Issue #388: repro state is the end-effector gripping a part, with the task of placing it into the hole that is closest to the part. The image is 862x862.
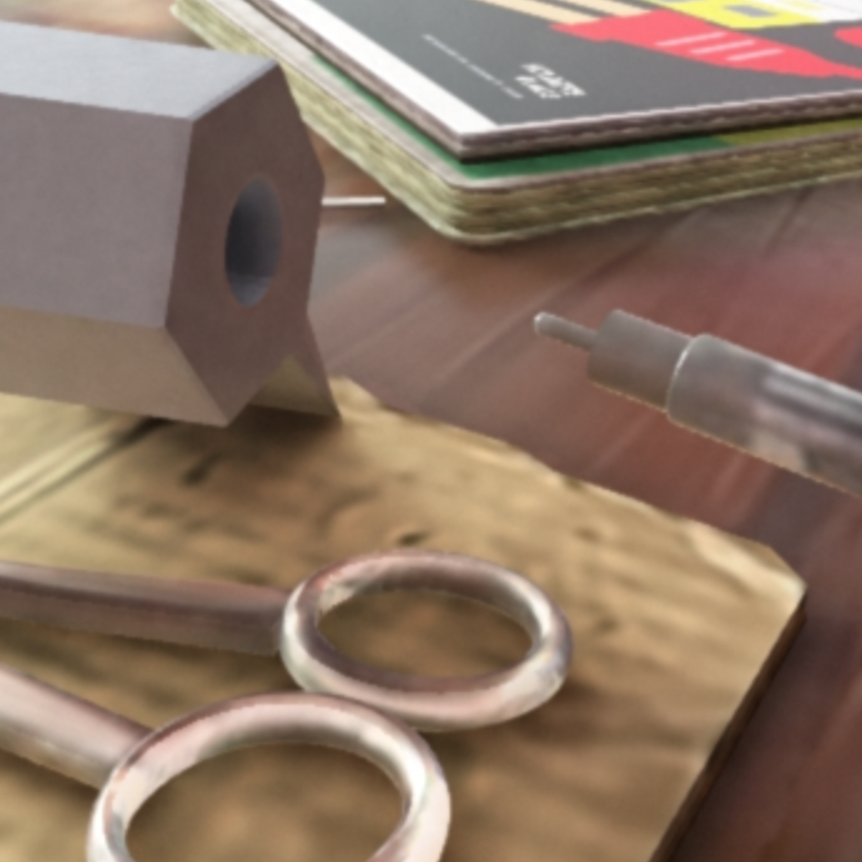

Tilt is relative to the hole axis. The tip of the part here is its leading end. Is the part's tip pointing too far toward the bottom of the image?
No
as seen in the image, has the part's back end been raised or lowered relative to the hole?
it's been lowered.
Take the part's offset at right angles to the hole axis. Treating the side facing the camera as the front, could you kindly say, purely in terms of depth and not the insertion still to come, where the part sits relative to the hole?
In front of it
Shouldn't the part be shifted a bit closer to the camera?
No
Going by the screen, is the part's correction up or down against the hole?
The correction is up on the screen.
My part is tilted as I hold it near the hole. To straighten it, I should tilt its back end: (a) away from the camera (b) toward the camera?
a
